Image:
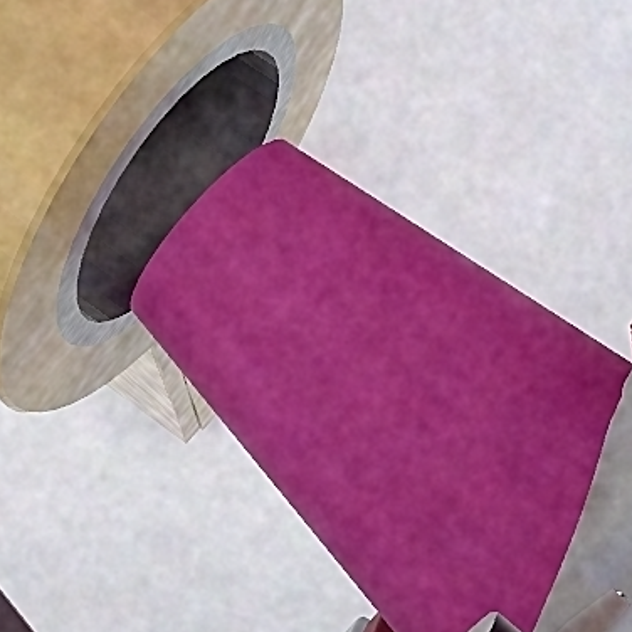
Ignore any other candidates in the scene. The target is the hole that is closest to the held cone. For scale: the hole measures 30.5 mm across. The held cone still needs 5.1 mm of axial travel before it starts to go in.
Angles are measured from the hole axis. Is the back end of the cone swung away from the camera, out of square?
Yes

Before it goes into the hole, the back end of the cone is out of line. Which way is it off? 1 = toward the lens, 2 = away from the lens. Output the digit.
2

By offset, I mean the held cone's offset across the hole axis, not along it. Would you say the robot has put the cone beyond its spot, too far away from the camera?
No

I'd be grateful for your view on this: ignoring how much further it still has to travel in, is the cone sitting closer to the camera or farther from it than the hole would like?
closer

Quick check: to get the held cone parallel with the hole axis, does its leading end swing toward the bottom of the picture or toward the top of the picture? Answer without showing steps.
Down

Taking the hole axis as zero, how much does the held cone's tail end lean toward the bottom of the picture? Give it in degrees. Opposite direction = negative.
6

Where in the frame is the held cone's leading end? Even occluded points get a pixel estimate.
(209, 227)

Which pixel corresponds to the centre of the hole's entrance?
(181, 188)

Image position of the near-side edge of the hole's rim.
(133, 155)

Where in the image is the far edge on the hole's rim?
(221, 217)

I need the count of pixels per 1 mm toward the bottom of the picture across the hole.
10.5

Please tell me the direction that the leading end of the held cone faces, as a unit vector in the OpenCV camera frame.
[-0.74, -0.65, 0.20]

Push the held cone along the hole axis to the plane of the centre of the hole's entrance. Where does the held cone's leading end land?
(167, 197)

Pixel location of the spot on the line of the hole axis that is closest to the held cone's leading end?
(223, 217)
